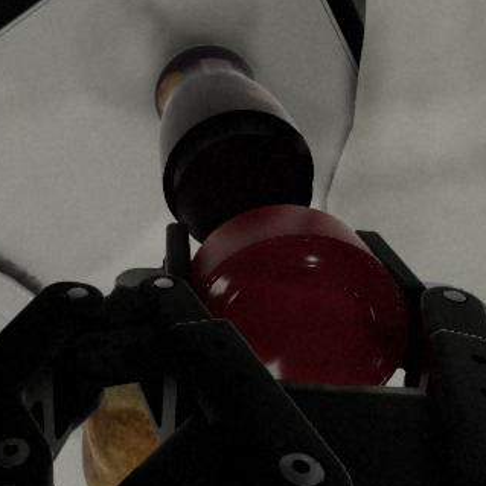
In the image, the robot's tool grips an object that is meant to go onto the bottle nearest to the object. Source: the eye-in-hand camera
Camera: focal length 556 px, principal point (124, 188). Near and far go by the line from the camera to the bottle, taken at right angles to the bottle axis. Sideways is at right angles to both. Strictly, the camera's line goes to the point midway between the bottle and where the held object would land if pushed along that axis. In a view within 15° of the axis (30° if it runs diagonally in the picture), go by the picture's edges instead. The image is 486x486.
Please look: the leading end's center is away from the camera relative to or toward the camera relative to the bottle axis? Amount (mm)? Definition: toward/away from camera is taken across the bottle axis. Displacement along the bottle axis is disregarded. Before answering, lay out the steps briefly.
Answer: Leading end at (279, 292), bottle at (243, 197)
Gap along the axis ≈ 32.9 mm
Pushed straight on, it lands at (255, 228)
Its miss has a component of 33.2 px away from the camera
Scale that way ≈ 2.74 px/mm
Offset = 33.2 / 2.74 = 12.1 mm
=> Away, 12.1 mm
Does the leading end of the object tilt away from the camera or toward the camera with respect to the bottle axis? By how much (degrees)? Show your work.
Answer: If it were straight, the object would be seen about 40° from end-on
It's seen about 29° from end-on
Its tail end leans 40 - 29 = 11° toward the camera, so its leading end points away from the camera
=> Away, 11°
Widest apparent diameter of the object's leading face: 192 px
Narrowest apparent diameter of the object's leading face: 168 px
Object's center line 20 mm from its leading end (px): (295, 333)
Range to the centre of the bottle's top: 17.6 cm
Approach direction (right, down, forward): [0.01, -0.45, 0.89]
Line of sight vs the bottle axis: 30°
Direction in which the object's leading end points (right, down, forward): [0.08, -0.30, 0.95]
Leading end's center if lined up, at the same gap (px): (266, 257)
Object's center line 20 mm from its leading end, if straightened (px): (299, 345)
